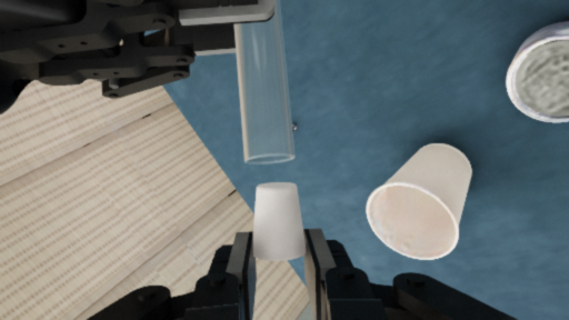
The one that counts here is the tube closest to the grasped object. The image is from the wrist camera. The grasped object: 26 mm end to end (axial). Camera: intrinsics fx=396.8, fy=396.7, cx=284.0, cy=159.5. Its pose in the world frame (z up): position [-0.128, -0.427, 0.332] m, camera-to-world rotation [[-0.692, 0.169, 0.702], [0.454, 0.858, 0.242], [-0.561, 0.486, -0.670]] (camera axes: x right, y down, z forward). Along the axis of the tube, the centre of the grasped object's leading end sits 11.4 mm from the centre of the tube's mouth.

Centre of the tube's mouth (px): (270, 160)
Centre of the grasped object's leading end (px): (276, 184)
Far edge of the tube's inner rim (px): (270, 163)
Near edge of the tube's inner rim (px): (269, 156)
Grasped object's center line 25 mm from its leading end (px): (278, 249)
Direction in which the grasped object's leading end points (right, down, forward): [-0.03, -1.00, -0.08]
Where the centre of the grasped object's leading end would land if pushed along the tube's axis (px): (273, 155)
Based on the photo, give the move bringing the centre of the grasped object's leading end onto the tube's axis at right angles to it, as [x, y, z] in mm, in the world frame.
[10.2, 3.8, -6.1]
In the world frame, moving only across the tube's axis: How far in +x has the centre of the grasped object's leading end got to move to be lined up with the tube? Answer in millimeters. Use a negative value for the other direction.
10.2
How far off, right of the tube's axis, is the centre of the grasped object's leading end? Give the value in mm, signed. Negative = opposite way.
1.7
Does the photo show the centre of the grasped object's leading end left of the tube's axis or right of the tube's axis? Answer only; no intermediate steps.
Right
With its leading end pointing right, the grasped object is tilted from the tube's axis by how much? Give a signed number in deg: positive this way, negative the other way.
3.0
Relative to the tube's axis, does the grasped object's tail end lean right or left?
Left
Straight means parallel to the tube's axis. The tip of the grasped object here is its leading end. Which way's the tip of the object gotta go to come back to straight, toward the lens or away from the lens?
Away
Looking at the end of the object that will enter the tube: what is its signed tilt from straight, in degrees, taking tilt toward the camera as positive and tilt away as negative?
13.3°
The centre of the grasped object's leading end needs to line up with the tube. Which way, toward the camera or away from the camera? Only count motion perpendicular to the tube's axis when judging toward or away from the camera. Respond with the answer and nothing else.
Away
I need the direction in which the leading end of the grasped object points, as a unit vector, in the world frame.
[-0.20, -0.89, -0.41]
